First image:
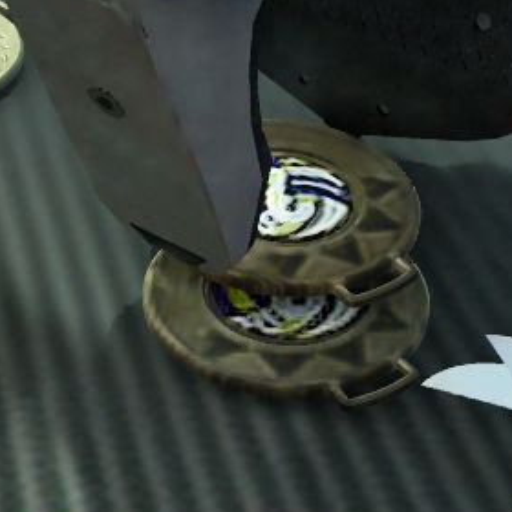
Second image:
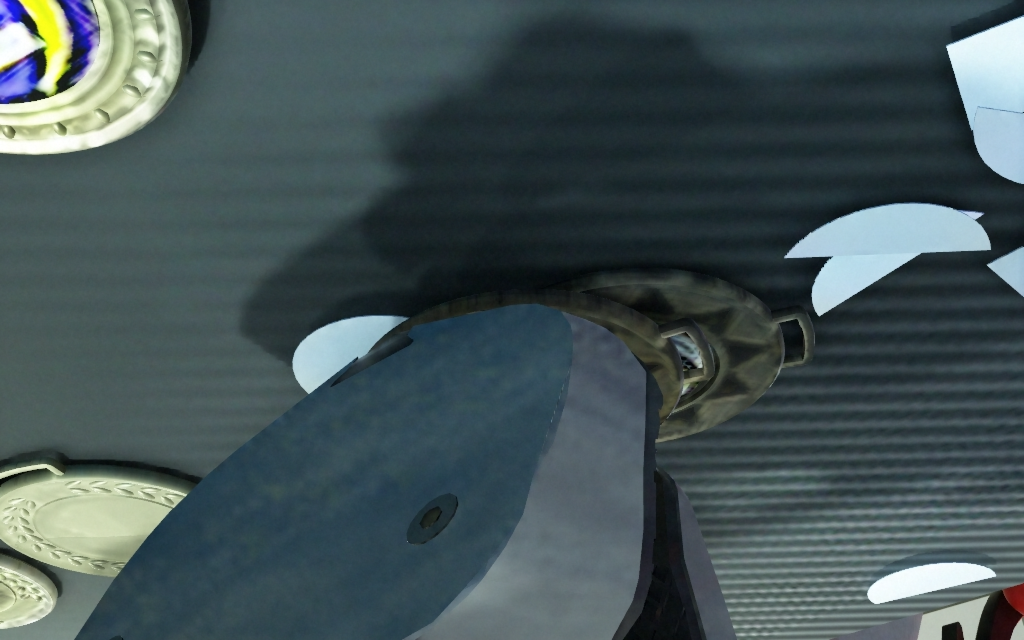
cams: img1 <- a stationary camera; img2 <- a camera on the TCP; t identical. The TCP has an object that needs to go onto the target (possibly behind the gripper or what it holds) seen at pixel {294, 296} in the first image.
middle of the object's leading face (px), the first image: (289, 214)
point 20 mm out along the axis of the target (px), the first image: (303, 165)
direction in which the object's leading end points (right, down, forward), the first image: [-0.08, 0.69, 0.72]
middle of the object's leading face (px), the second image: (533, 382)
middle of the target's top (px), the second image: (641, 371)
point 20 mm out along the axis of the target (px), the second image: (658, 526)
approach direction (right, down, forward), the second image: [-0.03, -0.82, 0.57]
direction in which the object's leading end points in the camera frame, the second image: [-0.06, -0.81, 0.59]
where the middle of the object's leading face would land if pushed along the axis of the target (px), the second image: (532, 359)
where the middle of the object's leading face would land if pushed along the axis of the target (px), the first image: (288, 233)
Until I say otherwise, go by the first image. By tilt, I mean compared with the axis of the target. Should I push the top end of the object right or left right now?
Left
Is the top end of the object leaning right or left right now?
Right
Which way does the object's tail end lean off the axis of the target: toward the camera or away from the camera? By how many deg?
1.2° toward
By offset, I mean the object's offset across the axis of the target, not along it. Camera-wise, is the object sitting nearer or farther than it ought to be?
farther
